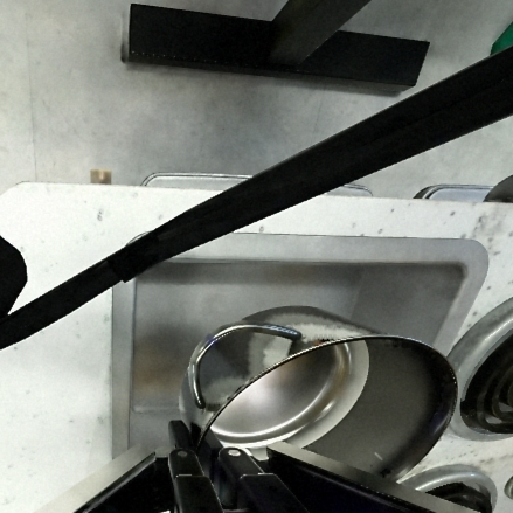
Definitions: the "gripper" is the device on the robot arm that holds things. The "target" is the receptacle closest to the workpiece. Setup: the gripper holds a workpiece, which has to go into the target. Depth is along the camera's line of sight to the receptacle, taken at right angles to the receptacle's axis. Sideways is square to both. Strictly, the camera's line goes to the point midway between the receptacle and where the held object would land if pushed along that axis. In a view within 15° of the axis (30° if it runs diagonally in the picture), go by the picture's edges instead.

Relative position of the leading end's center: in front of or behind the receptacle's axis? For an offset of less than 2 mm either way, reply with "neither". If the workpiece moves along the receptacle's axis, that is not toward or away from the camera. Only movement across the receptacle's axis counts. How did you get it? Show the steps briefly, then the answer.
Leading end at (261,383), receptacle at (282,375)
Gap along the axis ≈ 12.2 mm
Pushed straight in, it lands at (252,376)
Its miss has a component of 21.4 px toward the viewer
Scale that way ≈ 1.12 px/mm
Offset = 21.4 / 1.12 = 19.1 mm
Answer: in front
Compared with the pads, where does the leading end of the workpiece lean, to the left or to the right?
left
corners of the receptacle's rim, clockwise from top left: (134,256), (473,263), (381,454), (127,466)
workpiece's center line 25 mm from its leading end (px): (280,406)
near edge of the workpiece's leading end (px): (208,344)
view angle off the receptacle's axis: 42°
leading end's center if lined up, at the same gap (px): (293,382)
